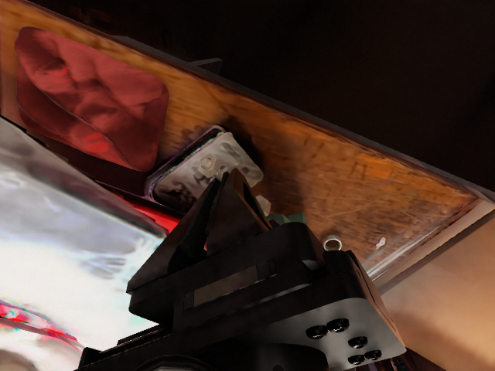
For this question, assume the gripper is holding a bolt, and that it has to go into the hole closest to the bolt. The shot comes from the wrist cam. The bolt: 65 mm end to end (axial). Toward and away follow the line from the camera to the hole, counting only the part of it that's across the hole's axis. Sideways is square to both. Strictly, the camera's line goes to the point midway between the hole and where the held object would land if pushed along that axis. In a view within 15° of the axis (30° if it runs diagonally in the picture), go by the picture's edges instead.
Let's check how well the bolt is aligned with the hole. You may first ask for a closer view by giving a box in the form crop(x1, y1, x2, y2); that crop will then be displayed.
crop(180, 120, 330, 270)
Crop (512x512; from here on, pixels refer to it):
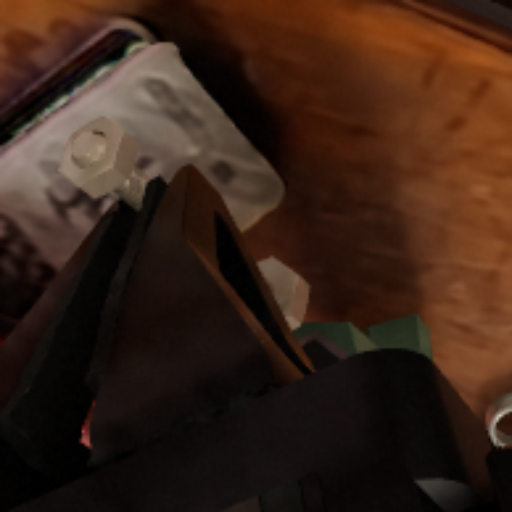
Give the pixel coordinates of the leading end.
[276, 305]
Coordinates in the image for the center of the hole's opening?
[305, 376]
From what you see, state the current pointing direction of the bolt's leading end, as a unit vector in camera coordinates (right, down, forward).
[0.49, 0.44, 0.75]
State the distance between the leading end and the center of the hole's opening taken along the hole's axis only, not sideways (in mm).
21.9 mm
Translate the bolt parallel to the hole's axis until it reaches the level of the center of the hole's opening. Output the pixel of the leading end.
[329, 349]
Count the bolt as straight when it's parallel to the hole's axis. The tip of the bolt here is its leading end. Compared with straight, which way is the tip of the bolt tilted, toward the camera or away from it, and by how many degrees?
Away from the camera, 8°
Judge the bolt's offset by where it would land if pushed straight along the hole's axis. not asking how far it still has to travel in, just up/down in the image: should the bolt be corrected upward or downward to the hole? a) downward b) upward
a
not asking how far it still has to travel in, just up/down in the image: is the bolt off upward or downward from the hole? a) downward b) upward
b
